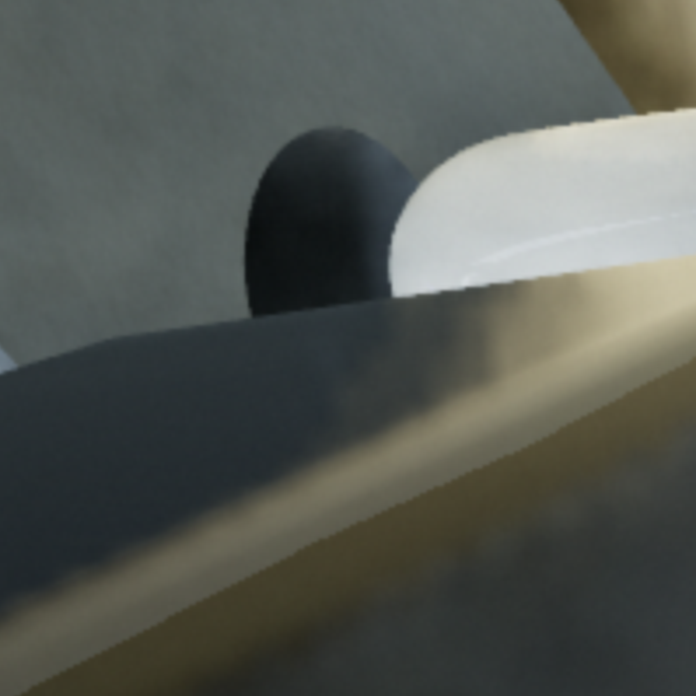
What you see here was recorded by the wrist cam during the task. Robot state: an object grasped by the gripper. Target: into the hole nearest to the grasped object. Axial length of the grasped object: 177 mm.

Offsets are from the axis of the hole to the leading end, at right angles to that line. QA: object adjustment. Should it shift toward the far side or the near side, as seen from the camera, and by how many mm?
Far side, 6 mm
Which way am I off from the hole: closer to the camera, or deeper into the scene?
Closer to the camera.
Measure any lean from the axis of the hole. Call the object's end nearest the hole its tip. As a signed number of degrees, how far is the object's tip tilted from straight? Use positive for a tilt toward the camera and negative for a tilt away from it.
+7°
